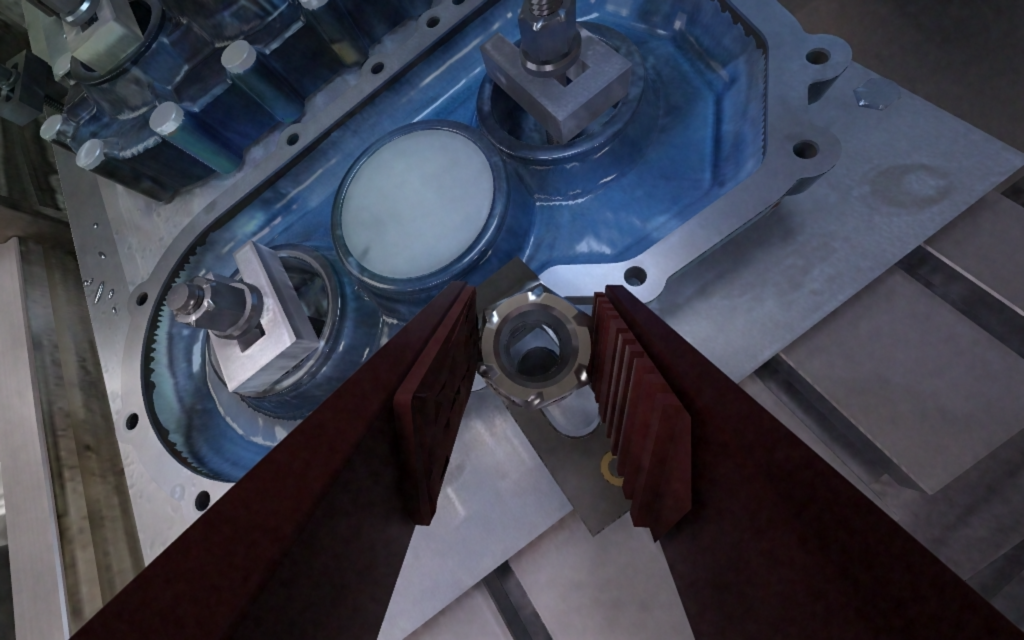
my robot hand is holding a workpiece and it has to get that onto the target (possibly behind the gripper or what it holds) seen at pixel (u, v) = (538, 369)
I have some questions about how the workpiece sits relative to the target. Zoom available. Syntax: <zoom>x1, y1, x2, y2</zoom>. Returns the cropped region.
<zoom>440, 250, 620, 430</zoom>
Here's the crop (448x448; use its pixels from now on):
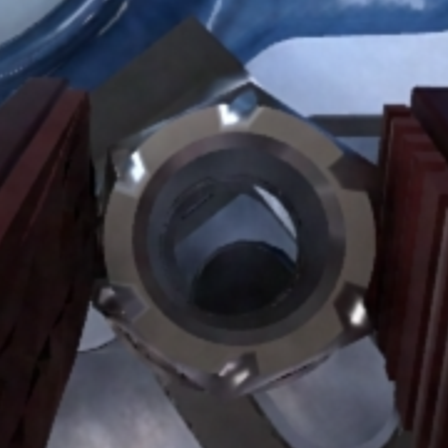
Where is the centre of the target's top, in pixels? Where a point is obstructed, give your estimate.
(244, 297)
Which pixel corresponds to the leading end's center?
(230, 247)
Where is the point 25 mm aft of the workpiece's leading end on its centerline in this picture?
(238, 237)
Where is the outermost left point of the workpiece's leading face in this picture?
(90, 250)
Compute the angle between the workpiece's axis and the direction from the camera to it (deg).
2 degrees
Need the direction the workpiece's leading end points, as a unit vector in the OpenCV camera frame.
[0.04, 0.13, 0.99]
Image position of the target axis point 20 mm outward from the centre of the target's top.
(217, 281)
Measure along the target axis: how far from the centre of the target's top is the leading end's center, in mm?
Can't tell exactly when looking along the axis: probably 0 to 10 mm. A side view would help.
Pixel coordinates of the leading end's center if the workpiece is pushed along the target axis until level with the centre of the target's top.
(238, 254)
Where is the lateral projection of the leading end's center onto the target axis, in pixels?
(236, 292)
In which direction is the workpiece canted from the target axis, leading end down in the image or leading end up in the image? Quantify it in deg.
up, 6 degrees
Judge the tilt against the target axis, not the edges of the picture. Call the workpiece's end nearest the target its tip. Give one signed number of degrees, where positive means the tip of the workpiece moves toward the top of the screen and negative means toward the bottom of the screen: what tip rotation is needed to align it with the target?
-6
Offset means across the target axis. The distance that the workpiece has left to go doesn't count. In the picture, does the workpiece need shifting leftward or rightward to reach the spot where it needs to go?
It needs shifting rightward.
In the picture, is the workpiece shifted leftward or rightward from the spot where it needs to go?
It's shifted leftward.
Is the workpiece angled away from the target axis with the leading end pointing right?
no
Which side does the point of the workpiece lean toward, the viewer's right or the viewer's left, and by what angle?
The viewer's left, 10°
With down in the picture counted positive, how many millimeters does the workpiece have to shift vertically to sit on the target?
5.2 mm
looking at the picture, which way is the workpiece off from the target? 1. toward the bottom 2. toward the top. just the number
2
